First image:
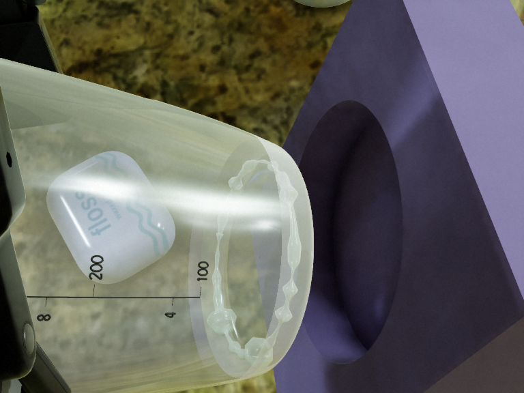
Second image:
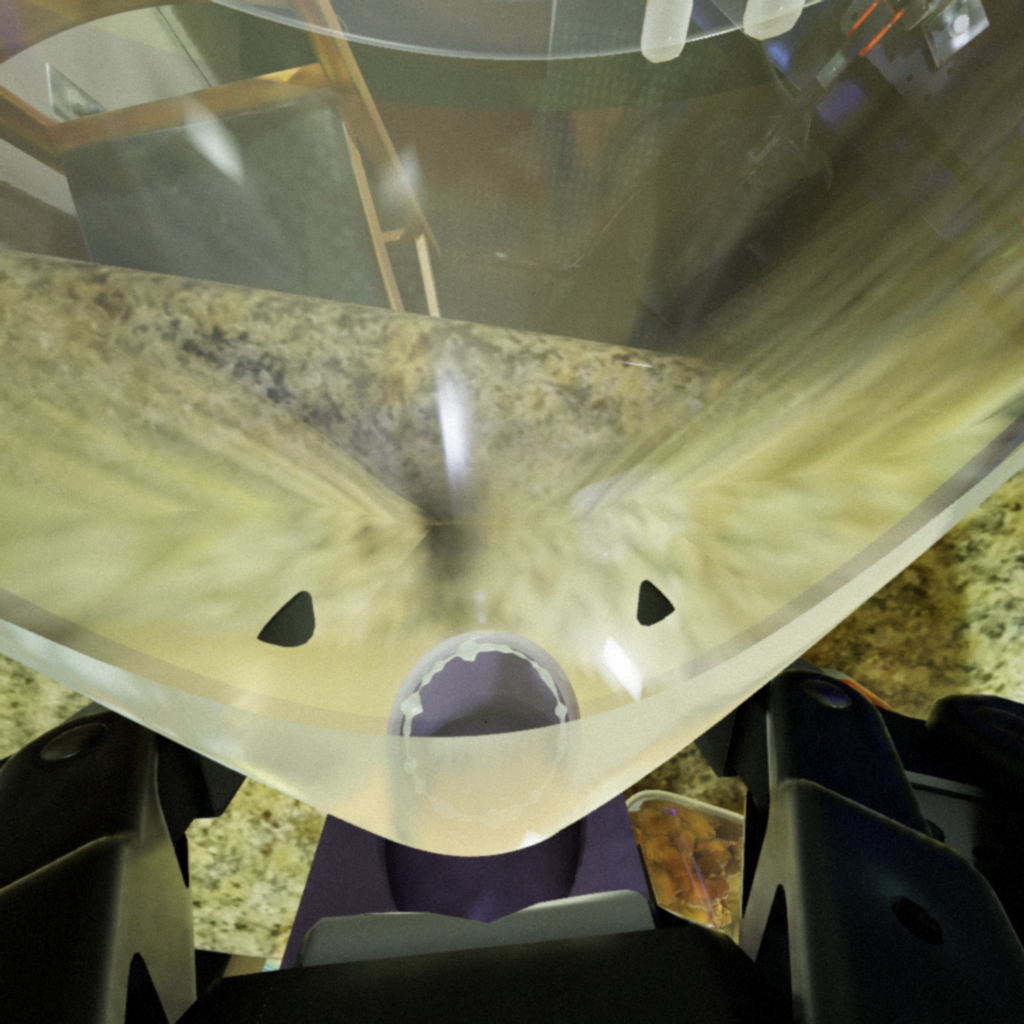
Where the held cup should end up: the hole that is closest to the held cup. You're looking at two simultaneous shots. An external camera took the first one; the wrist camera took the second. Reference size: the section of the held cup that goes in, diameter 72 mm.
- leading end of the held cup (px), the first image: [265, 258]
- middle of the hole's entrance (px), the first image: [335, 231]
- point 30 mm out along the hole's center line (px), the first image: [234, 227]
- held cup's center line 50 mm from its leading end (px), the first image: [93, 245]
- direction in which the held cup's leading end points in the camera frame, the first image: [0.91, 0.11, 0.40]
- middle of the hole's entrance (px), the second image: [484, 793]
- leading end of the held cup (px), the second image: [485, 723]
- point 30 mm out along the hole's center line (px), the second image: [483, 756]
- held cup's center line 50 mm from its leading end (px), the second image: [483, 655]
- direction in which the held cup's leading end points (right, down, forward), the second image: [-0.03, 0.77, 0.64]
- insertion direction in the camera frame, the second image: [-0.03, 0.84, 0.55]
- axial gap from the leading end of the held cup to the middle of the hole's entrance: 16.1 mm
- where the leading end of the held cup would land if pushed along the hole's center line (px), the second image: [486, 743]
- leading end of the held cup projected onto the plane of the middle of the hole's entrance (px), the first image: [315, 259]
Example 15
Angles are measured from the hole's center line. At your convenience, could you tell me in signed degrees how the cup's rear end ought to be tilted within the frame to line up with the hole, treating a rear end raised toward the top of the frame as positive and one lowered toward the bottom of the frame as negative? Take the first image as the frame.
-3.2°
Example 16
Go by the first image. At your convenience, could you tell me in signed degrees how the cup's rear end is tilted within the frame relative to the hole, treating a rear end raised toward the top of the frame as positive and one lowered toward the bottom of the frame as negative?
+3.2°
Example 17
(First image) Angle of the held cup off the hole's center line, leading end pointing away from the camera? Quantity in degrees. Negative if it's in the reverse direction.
5.7
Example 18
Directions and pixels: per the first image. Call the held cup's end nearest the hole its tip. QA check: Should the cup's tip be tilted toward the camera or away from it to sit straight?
The tip should be tilted 5.7° toward the camera.
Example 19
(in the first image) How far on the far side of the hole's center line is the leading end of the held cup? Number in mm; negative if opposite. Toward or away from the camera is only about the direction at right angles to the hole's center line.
14.1
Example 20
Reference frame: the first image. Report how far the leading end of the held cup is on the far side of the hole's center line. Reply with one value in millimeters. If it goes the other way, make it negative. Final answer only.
14.1
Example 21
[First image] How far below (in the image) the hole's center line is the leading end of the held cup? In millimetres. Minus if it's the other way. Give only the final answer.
8.4
